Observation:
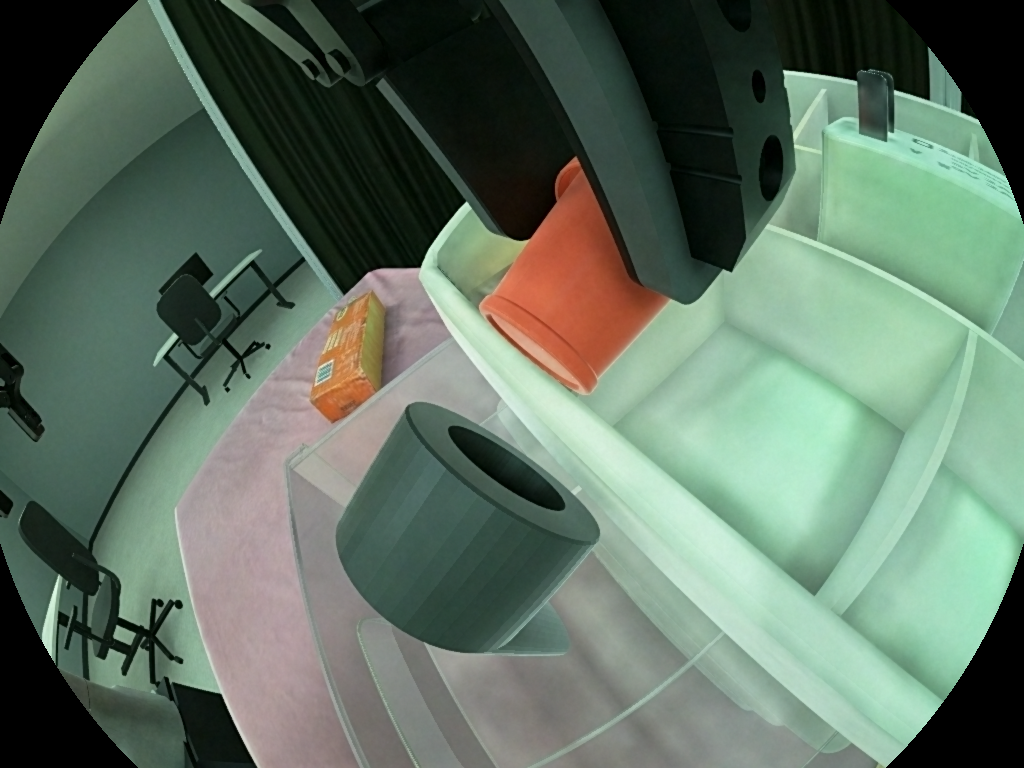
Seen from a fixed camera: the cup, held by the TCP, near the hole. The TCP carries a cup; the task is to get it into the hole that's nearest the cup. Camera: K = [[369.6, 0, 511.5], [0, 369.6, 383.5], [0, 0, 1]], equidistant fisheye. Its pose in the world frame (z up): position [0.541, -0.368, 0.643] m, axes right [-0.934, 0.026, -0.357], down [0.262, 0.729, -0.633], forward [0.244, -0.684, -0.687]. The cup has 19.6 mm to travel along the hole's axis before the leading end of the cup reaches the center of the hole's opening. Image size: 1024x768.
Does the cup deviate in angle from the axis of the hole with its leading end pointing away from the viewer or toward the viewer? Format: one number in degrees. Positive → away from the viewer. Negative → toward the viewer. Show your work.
If it were straight, the cup would be seen about 94° from end-on
It's seen about 97° from end-on
Its tail end leans 97 - 94 = 3° away from the viewer, so its leading end points toward the viewer
=> -3
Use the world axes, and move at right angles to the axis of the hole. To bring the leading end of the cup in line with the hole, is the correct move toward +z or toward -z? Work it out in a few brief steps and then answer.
Move to the right ≈ 7.5 mm, along [-0.64, 0.48, -0.61]
Move away from the viewer ≈ 15.2 mm, along [0.18, -0.67, -0.72]
z: 7.5 × -0.61 + 15.2 × -0.72 = -15.5 mm
=> -z
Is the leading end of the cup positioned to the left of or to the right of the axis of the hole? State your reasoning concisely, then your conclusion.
Leading end at [532, 352], hole at [507, 466]
Gap along the axis ≈ 19.6 mm
Pushed straight in, it lands at [459, 459]
Its miss has a component of 43.3 px to the left
Scale that way ≈ 5.79 px/mm
Offset = 43.3 / 5.79 = 7.5 mm
=> Left
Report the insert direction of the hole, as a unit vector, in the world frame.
[0.75, 0.56, -0.34]
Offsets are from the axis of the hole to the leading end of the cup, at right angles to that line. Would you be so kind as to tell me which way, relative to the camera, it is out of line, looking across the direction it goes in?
Toward the camera
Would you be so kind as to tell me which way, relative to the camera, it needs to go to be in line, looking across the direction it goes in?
Away from the camera
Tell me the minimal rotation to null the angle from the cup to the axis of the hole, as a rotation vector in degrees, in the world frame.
[-3, 5, 1]
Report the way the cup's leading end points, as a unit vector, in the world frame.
[0.78, 0.57, -0.25]
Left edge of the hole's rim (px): [450, 426]
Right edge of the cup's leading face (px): [587, 397]
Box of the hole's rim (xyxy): [447, 425, 565, 510]
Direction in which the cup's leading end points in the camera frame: [-0.63, 0.78, -0.03]
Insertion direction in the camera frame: [-0.56, 0.83, 0.03]
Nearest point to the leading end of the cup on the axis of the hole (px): [566, 382]
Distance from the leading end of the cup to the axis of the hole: 16.9 mm
